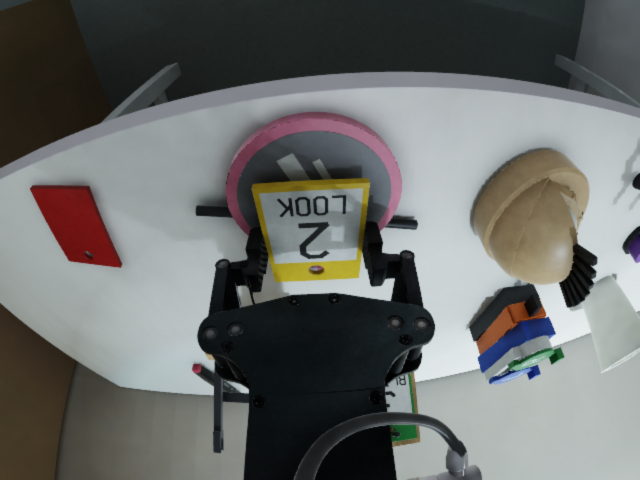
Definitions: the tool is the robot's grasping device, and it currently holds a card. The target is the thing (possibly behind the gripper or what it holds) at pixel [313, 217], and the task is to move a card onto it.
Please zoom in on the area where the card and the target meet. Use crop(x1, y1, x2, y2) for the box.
crop(120, 40, 430, 350)
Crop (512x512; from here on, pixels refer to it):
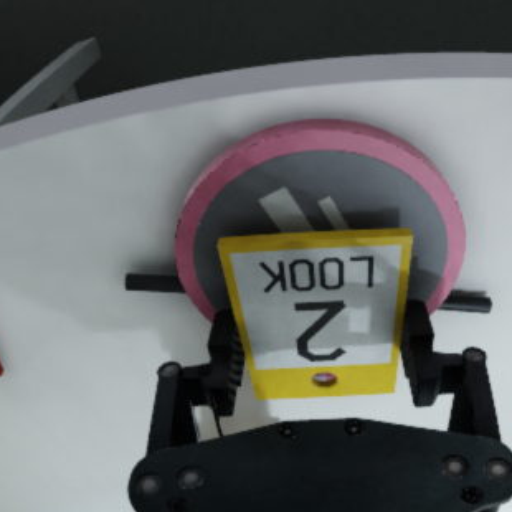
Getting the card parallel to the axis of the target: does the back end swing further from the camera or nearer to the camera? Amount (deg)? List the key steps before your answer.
If it were straight, the card would be seen about 47° from end-on
It's seen about 48° from end-on
Its back end leans 48 - 47 = 1° further from the camera, so its leading end points nearer to the camera
Final answer: 1° nearer
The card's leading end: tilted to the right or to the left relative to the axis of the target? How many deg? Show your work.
Leading end at [320, 323]
10 mm back along its center line: [321, 346]
If it were straight, that would be at [321, 346]
The difference has a component of 0.6 px to the left
At about 3.14 px/mm, that's 0.6 / 3.14 = 0.2 mm
Its back end leans asin(0.2 / 10) = 1° that way, so its leading end points to the right
Final answer: 1° right
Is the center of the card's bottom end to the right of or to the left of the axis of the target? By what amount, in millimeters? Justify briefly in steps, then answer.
Leading end at [320, 323], target at [319, 292]
Gap along the axis ≈ 8.4 mm
Pushed straight on, it lands at [319, 305]
Its miss has a component of 0.9 px to the left
Scale that way ≈ 2.95 px/mm
Offset = 0.9 / 2.95 = 0.3 mm
Final answer: 0.3 mm left
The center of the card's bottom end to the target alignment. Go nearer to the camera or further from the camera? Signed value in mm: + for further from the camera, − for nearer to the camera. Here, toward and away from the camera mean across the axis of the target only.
-6.1
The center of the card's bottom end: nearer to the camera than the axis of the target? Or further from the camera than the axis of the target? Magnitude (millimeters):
6.1 mm further
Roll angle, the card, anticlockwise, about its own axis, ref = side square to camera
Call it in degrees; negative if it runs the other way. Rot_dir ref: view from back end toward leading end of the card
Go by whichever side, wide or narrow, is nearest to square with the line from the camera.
1
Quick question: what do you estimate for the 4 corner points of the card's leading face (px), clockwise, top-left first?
[219, 237], [410, 227], [393, 385], [256, 391]
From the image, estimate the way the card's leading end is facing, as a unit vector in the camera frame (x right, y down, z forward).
[-0.04, -0.75, 0.66]
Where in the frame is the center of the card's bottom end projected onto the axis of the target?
[320, 310]
